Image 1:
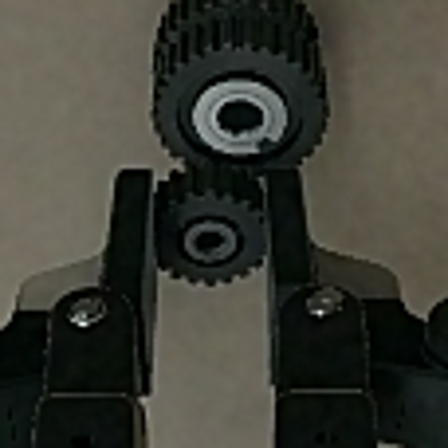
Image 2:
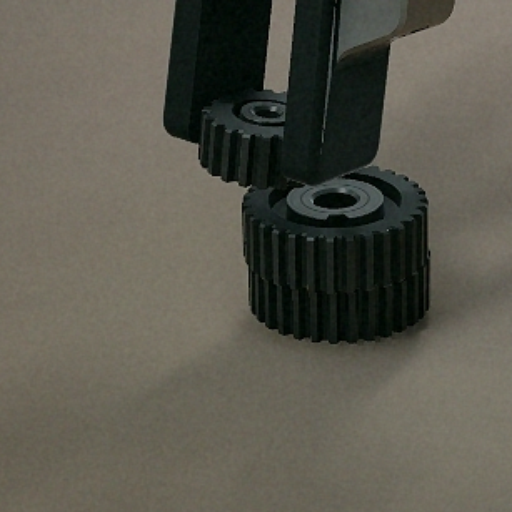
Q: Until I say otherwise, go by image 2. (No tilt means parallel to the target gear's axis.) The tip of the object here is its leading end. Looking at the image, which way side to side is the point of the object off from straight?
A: Left
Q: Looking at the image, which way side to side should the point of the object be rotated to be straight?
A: Right
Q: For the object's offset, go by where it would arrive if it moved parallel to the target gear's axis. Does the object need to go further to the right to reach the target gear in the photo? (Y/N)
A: Y
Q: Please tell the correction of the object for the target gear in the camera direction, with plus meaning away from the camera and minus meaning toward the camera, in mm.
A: +8 mm
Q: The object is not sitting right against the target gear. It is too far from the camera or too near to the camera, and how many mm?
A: Too near to the camera, by 8 mm.
